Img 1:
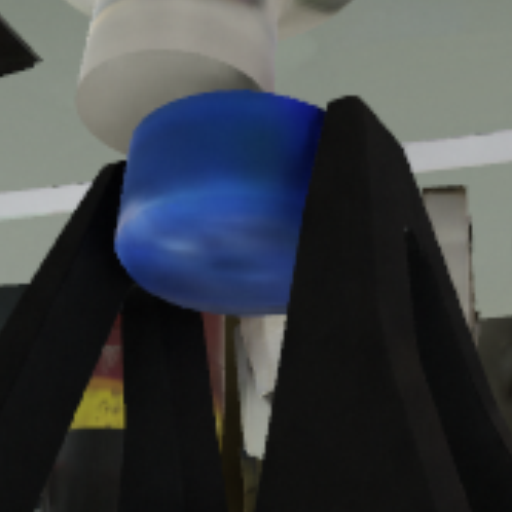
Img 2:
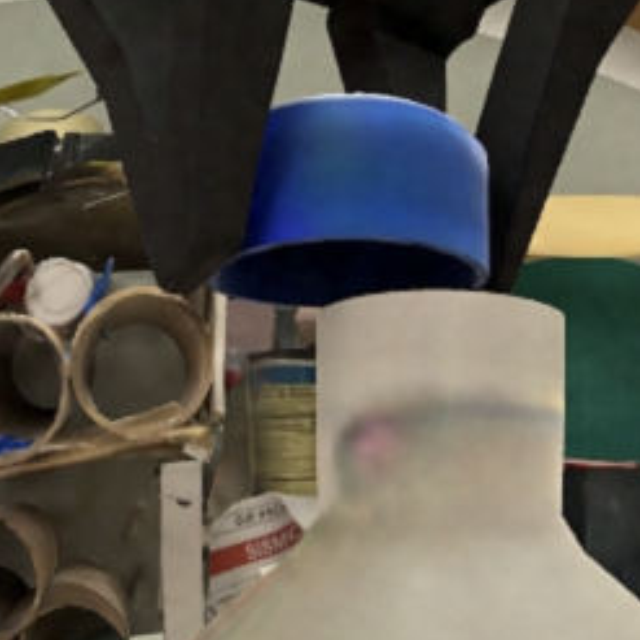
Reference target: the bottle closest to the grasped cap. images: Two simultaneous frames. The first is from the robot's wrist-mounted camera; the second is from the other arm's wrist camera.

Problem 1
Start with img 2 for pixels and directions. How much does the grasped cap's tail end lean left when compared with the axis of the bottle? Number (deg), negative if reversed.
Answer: -0.4

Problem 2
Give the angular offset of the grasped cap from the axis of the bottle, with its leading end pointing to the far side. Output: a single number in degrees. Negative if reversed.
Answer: -1.0

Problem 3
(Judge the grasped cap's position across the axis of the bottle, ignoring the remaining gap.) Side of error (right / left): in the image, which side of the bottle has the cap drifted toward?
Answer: Left

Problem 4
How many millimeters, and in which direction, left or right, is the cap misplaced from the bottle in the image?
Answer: 9.3 mm, left
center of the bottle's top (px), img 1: (173, 113)
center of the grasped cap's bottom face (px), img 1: (246, 159)
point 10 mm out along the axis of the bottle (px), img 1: (165, 184)
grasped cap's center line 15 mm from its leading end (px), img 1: (238, 273)
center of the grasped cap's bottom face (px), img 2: (346, 280)
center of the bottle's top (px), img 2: (440, 317)
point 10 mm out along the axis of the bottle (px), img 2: (440, 223)
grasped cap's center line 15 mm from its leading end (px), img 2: (350, 152)
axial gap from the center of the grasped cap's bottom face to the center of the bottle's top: 0.44 cm
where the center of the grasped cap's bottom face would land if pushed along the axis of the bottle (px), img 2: (346, 321)
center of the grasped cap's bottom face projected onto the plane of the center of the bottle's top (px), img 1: (248, 129)
